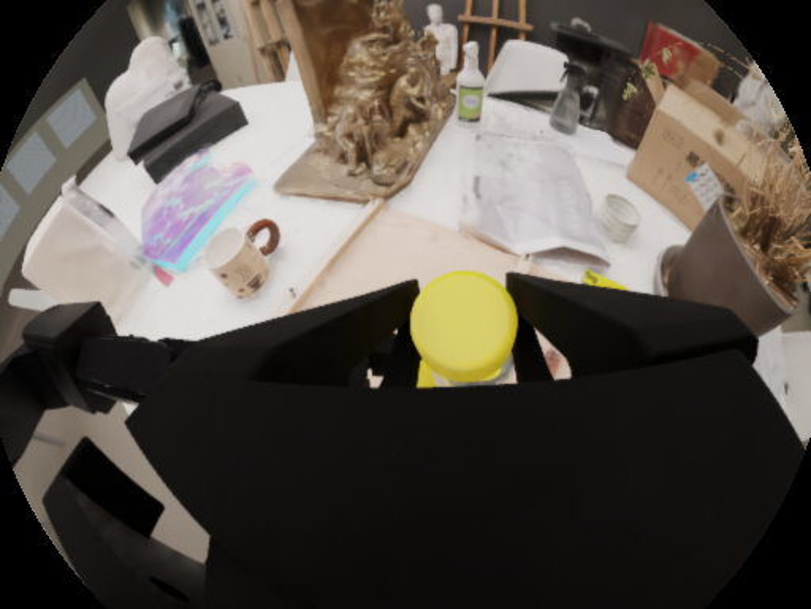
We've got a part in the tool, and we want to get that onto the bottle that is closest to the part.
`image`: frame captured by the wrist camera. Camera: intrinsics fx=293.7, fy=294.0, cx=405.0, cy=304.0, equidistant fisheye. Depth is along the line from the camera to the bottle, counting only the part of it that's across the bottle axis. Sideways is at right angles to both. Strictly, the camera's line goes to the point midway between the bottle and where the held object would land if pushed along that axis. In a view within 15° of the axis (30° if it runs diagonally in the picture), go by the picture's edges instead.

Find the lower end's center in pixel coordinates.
(465, 334)
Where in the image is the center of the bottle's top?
(479, 349)
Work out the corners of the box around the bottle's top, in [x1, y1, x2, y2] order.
[442, 315, 515, 386]
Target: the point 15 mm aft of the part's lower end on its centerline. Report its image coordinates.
(463, 320)
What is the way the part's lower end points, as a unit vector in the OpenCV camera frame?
[0.23, 0.35, 0.91]
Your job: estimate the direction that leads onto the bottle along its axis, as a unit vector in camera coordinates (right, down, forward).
[0.07, 0.47, 0.88]
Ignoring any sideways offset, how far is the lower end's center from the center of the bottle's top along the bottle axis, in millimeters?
4 mm
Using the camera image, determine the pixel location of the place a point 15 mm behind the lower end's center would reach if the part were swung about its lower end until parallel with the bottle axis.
(471, 314)
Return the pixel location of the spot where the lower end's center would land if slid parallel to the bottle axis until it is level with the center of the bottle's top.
(463, 339)
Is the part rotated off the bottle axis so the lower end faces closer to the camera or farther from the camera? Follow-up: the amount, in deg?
farther, 10 degrees
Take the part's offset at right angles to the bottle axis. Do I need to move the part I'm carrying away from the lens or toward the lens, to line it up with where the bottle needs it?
I need to move it toward the lens.
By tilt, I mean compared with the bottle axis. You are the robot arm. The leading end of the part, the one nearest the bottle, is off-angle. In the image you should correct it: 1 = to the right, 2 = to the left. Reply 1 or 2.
2
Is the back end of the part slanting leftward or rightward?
It slants leftward.
